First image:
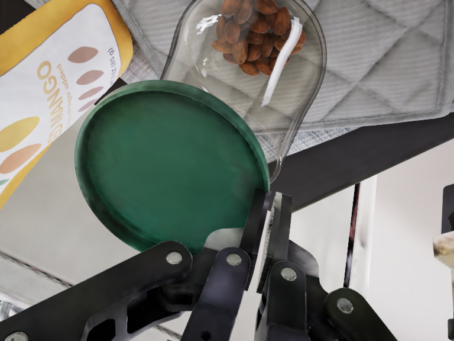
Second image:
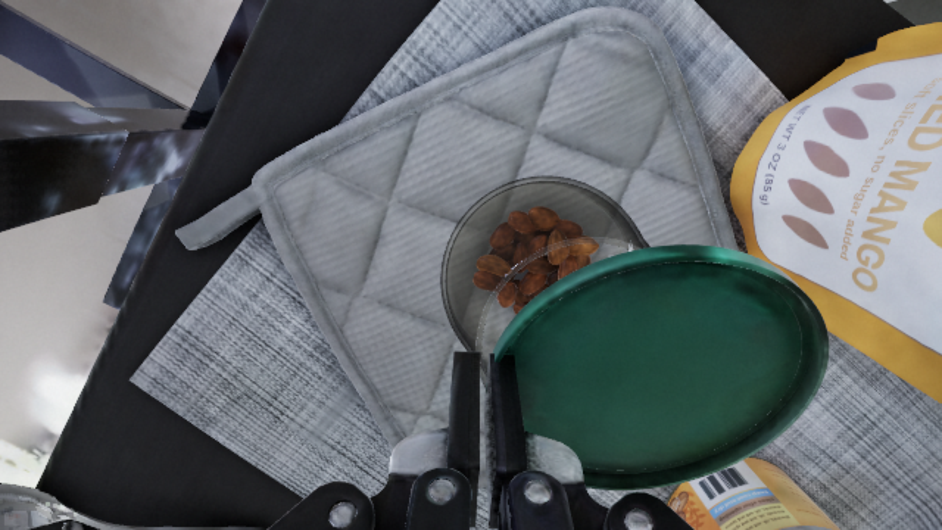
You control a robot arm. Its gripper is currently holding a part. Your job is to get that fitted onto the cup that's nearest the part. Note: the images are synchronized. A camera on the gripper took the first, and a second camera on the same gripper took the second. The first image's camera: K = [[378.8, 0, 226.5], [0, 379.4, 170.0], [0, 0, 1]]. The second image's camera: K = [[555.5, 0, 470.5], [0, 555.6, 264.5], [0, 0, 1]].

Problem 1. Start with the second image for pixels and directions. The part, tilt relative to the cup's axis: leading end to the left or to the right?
right

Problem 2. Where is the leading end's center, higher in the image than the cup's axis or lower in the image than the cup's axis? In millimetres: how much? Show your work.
Leading end at [645, 379], cup at [585, 345]
Gap along the axis ≈ 21.2 mm
Pushed straight on, it lands at [621, 348]
Its miss has a component of 4.3 px toward the bottom of the picture
Scale that way ≈ 2.95 px/mm
Offset = 4.3 / 2.95 = 1.5 mm
So: 1.5 mm lower

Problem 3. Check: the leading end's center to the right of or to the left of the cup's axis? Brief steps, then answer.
Leading end at [645, 379], cup at [585, 345]
Gap along the axis ≈ 21.2 mm
Pushed straight on, it lands at [621, 348]
Its miss has a component of 36.3 px to the right
Scale that way ≈ 3.13 px/mm
Offset = 36.3 / 3.13 = 11.6 mm
So: right

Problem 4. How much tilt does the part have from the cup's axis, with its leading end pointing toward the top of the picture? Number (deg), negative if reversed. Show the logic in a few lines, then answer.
Leading end at [645, 379]
10 mm back along its center line: [655, 407]
If it were straight, that would be at [659, 396]
The difference has a component of 12.7 px toward the bottom of the picture
At about 3.45 px/mm, that's 12.7 / 3.45 = 3.7 mm
Its rear end leans asin(3.7 / 10) = 22° that way, so its leading end points toward the top of the picture
So: 22

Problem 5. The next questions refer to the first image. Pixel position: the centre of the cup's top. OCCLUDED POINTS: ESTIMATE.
[210, 151]

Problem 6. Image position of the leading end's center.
[171, 178]

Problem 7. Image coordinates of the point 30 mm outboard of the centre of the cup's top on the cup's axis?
[189, 202]

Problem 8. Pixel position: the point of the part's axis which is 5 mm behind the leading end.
[167, 184]

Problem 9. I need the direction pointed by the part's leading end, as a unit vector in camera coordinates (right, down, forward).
[0.21, -0.51, 0.83]

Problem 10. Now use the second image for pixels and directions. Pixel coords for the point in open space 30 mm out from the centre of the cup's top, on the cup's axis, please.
[615, 390]

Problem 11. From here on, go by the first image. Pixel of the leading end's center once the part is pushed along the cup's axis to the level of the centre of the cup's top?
[187, 144]

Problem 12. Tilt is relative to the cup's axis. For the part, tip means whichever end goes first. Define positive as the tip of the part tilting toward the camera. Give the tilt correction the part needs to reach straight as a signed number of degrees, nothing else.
22

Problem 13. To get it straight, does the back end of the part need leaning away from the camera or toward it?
Away from the camera
